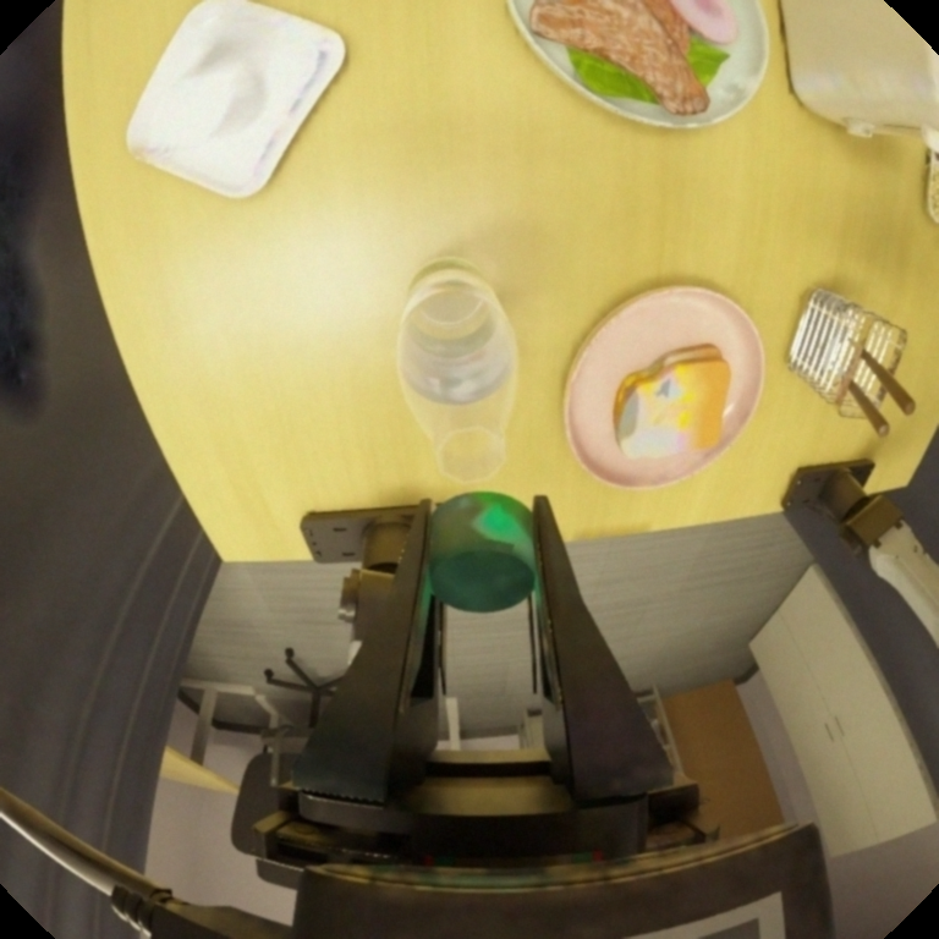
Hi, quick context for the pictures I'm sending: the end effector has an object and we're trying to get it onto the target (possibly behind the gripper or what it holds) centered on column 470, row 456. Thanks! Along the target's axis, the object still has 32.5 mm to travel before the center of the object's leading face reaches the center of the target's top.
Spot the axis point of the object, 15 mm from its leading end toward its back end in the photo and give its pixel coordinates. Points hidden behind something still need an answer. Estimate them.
(482, 573)
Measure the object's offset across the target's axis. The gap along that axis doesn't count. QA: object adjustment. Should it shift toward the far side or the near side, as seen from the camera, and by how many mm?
Near side, 3.6 mm
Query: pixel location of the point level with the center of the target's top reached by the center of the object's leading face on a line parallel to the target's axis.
(472, 464)
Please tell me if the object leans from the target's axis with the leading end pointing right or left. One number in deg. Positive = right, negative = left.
+5
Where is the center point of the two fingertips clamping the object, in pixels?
(481, 510)
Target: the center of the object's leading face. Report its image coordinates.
(482, 533)
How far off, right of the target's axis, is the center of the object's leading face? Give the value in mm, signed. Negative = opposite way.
+0.1
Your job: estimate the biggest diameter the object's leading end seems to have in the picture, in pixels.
111 px
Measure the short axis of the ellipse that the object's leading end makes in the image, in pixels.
77 px
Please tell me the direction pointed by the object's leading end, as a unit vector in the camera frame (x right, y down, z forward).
[0.01, -0.61, 0.79]
